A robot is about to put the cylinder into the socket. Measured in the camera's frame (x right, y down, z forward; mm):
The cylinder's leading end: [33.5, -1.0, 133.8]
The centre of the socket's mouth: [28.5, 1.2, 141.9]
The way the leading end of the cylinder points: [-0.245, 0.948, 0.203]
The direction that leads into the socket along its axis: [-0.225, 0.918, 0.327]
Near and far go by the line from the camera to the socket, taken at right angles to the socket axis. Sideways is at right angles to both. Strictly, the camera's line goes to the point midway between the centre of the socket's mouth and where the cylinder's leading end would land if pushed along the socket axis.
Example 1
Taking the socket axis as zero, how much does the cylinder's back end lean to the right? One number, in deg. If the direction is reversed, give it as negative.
-1
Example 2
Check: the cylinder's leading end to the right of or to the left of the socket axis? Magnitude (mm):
Right, 6 mm
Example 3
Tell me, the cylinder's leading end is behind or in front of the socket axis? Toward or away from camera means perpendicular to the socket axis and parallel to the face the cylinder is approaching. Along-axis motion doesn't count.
In front
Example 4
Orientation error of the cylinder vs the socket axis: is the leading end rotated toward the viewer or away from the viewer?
Toward
